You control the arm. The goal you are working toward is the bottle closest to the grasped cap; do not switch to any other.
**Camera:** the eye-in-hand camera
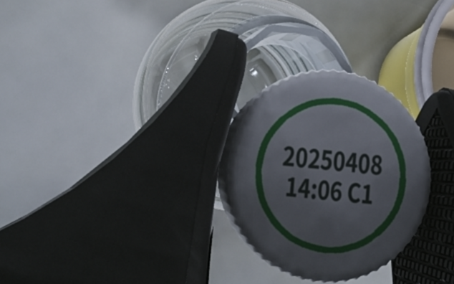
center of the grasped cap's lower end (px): (312, 172)
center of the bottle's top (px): (290, 88)
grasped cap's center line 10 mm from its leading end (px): (325, 174)
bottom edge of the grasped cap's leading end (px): (314, 271)
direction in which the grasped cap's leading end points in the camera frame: [-0.11, 0.12, 0.99]
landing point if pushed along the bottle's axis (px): (289, 166)
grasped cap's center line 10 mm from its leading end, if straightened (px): (327, 176)

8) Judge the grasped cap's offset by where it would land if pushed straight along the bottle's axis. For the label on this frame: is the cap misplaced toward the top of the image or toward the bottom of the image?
Bottom

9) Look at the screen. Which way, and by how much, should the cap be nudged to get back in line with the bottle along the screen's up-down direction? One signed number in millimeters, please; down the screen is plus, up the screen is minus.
-14.5 mm

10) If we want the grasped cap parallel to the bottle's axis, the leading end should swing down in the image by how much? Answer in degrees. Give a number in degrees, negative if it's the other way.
-2

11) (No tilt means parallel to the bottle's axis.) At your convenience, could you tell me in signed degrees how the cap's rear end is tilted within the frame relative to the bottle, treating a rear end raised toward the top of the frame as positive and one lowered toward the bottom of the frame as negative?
+2°
